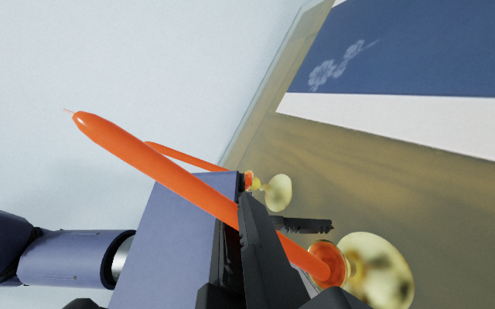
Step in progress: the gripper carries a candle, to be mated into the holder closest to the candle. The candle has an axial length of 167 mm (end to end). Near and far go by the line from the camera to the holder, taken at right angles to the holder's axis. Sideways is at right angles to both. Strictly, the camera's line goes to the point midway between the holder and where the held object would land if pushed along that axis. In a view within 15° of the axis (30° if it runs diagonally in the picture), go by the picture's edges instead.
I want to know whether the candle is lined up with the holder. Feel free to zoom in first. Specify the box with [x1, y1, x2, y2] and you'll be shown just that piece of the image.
[270, 189, 390, 309]
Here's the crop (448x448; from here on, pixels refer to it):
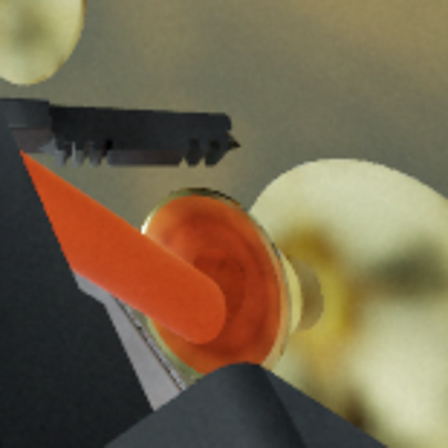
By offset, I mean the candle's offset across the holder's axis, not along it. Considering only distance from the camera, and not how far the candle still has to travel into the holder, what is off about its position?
It is too close to the camera
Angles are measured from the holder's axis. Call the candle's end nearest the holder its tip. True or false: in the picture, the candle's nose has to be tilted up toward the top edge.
True
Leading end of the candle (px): (199, 308)
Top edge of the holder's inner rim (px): (193, 198)
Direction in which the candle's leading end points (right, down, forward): [0.71, 0.60, 0.36]
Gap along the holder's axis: 10.6 mm
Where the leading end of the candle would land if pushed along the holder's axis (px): (232, 311)
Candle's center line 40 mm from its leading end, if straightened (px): (48, 295)
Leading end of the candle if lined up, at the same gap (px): (170, 277)
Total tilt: 16 degrees
